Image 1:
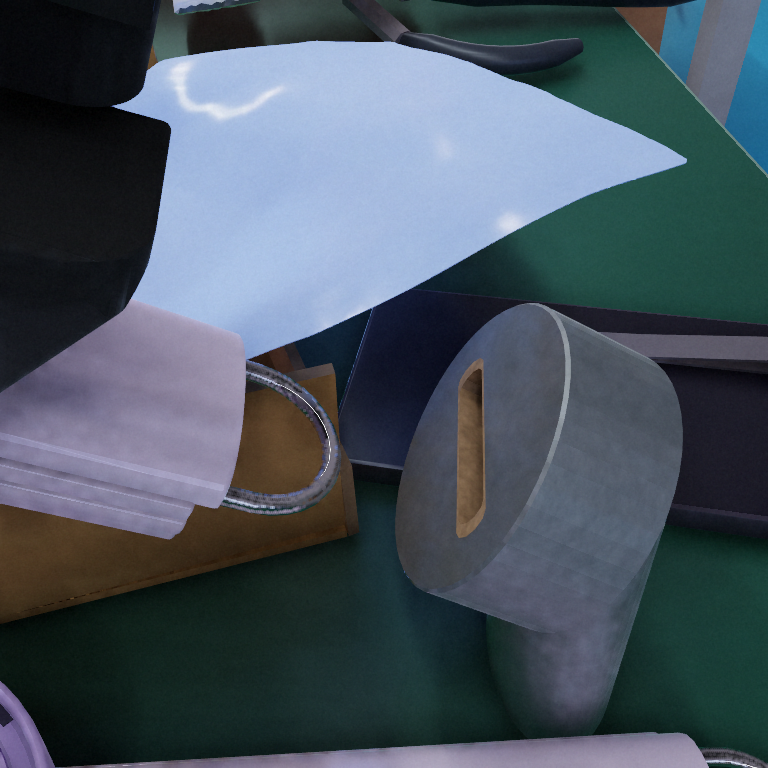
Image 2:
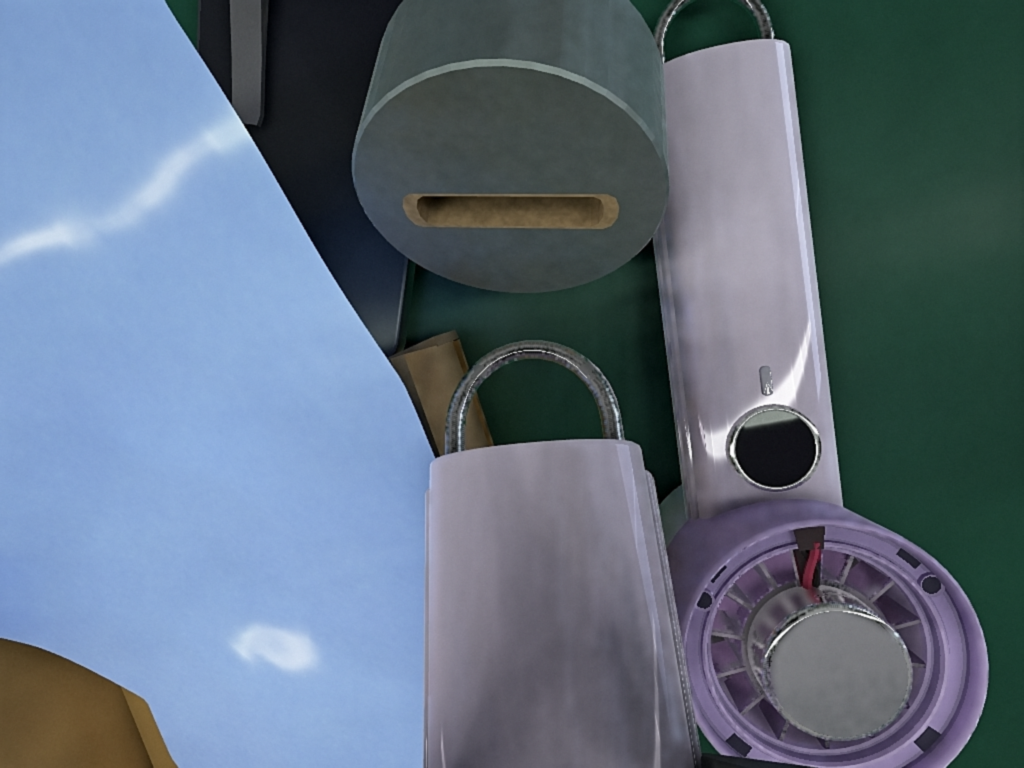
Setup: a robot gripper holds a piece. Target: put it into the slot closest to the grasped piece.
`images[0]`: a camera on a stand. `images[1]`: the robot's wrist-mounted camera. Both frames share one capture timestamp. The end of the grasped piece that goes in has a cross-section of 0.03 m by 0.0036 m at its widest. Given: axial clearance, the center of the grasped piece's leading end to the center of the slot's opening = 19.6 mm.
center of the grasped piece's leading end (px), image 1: (340, 457)
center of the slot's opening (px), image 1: (470, 441)
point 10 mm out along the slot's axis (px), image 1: (423, 421)
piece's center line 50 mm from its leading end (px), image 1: (60, 380)
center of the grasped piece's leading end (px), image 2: (525, 341)
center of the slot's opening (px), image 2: (508, 211)
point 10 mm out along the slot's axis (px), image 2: (504, 257)
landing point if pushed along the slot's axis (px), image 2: (531, 256)
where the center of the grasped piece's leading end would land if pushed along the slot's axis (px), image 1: (431, 493)
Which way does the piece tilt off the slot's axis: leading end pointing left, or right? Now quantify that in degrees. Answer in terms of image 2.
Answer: left, 8 degrees
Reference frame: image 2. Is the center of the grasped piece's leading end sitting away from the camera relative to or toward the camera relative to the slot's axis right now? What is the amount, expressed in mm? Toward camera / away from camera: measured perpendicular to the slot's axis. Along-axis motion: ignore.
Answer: away, 12.8 mm
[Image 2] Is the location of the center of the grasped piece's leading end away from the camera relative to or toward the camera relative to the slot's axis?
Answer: away
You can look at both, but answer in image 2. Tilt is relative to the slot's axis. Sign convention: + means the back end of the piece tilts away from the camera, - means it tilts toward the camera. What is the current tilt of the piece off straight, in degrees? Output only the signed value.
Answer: -2
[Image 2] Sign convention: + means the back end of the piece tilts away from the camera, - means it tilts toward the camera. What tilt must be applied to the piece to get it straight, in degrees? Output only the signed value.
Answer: +2
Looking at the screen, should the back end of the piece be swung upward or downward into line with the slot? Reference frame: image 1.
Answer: upward
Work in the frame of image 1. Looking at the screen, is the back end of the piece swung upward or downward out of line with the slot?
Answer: downward
